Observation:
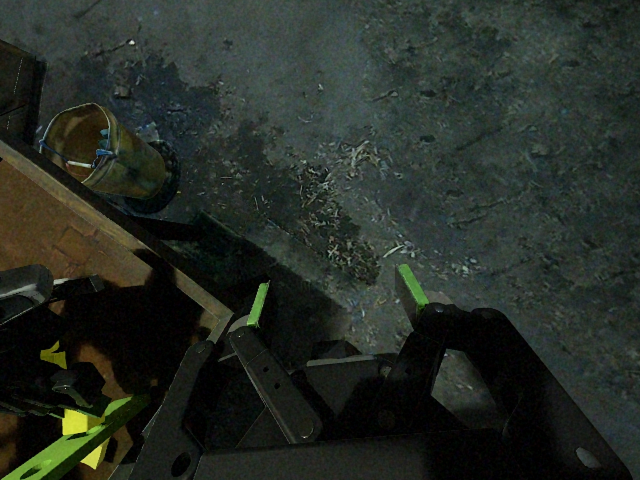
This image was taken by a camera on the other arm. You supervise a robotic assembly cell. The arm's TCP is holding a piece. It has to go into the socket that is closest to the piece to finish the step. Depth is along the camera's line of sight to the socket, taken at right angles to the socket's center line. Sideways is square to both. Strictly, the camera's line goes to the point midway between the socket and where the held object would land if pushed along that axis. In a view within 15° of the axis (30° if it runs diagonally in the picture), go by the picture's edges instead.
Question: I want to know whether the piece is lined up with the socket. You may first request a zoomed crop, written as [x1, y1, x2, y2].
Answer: [50, 380, 150, 480]
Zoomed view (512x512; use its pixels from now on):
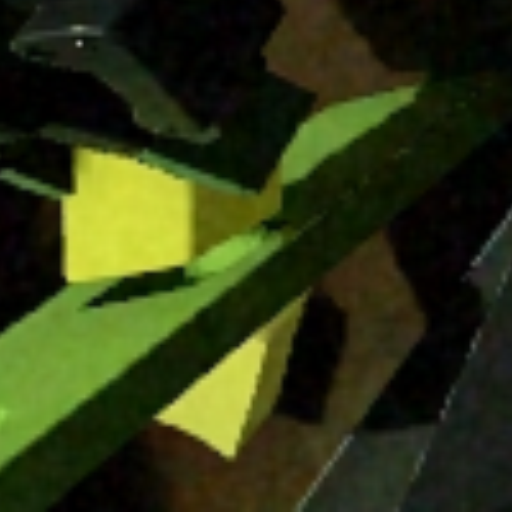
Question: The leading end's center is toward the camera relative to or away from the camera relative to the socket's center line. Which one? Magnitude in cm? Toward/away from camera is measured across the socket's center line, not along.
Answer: Can't tell exactly from this view: probably between 1.50 cm toward and 0.20 cm away. I'd look again from closer, or from another side.
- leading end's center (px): (179, 246)
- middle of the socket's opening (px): (190, 262)
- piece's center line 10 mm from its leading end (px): (177, 206)
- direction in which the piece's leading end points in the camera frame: [0.19, 0.97, -0.12]
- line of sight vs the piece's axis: 72°
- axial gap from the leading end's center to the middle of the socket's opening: 0.85 cm
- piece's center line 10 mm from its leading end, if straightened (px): (172, 208)
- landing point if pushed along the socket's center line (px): (185, 278)
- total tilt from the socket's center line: 5°
